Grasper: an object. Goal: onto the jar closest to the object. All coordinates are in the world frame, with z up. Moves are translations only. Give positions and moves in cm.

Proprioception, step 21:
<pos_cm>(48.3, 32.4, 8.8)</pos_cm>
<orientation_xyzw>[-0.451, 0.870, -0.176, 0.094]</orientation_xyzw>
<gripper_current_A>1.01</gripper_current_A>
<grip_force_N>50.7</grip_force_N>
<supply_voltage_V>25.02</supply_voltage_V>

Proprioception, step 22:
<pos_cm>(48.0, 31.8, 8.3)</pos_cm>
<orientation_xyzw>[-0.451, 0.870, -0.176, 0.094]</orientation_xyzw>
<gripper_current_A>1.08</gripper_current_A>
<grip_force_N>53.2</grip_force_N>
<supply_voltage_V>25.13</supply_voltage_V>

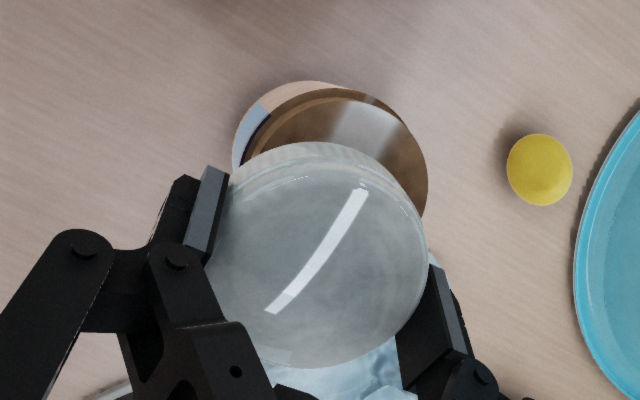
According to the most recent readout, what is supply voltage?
25.13 V
